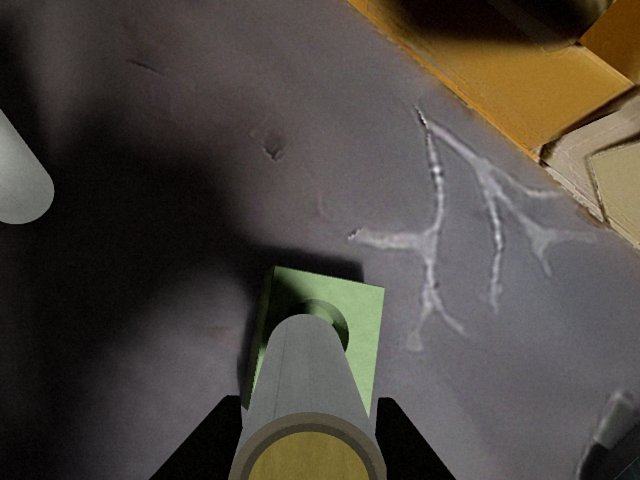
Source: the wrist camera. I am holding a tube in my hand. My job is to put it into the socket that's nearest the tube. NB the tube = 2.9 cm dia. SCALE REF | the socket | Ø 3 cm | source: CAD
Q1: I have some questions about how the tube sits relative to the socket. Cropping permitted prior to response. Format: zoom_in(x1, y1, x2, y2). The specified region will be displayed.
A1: zoom_in(170, 190, 460, 480)
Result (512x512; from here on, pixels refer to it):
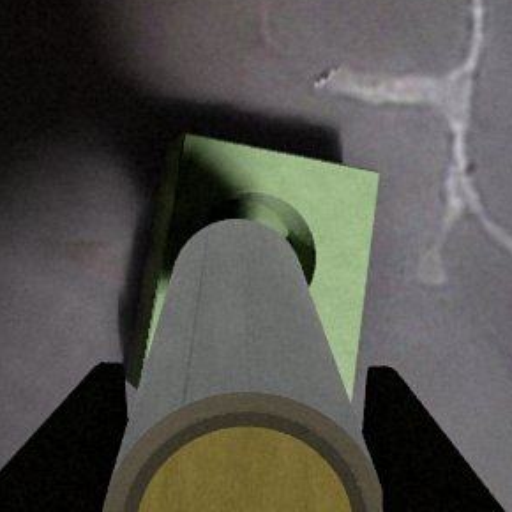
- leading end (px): (237, 284)
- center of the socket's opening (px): (255, 256)
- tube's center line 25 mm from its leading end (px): (238, 314)
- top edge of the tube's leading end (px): (237, 218)
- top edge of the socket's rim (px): (255, 192)
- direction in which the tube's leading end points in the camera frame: [-0.04, -0.02, 1.00]
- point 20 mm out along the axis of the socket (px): (278, 254)
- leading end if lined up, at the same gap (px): (267, 255)
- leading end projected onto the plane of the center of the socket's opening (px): (226, 284)
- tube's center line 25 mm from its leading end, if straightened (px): (267, 285)
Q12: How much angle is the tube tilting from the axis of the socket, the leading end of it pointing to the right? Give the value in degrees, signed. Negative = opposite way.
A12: 13
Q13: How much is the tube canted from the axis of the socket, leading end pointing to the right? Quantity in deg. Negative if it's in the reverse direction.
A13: 13
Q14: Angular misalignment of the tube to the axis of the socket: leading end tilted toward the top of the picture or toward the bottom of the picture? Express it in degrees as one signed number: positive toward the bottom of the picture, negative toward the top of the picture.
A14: -12
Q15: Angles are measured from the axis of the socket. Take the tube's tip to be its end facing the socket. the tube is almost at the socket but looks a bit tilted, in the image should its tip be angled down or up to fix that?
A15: its tip should be angled down.
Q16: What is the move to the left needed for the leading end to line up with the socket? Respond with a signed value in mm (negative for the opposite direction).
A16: -6.9
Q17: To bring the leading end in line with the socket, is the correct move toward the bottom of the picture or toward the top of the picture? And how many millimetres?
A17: 6.3 mm up
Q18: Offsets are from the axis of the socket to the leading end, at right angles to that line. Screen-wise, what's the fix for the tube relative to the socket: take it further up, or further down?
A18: Take it further up on the screen.
